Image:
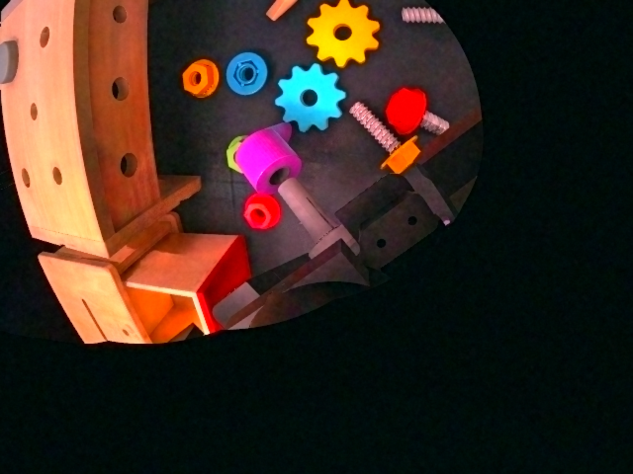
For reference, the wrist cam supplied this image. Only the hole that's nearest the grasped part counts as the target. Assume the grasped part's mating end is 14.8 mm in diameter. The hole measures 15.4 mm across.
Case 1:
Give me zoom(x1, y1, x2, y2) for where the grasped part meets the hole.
zoom(250, 140, 350, 240)
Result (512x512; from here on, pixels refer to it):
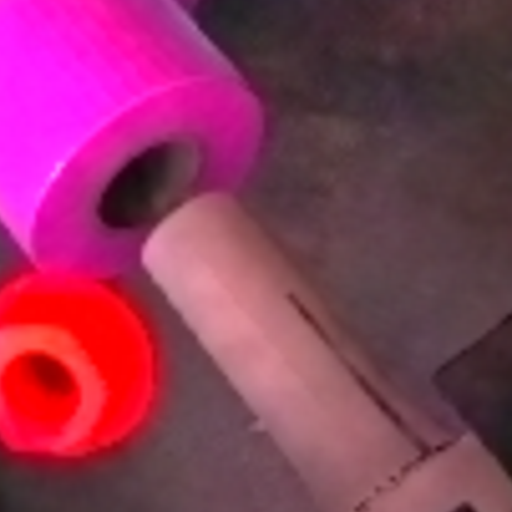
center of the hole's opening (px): (149, 184)
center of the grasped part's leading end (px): (186, 228)
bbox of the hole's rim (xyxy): [98, 139, 200, 228]
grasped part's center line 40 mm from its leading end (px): (382, 471)
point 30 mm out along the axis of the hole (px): (286, 355)
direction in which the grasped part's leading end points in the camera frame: [-0.61, -0.77, 0.20]
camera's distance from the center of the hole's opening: 19.1 cm
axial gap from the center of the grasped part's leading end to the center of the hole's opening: 7.2 mm
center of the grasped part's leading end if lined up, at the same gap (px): (180, 223)
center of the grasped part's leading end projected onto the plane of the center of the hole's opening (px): (155, 189)
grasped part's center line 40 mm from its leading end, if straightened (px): (377, 466)

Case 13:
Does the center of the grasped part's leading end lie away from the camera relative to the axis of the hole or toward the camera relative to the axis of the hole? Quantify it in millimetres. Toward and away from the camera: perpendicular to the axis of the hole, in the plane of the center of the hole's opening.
away, 1.9 mm
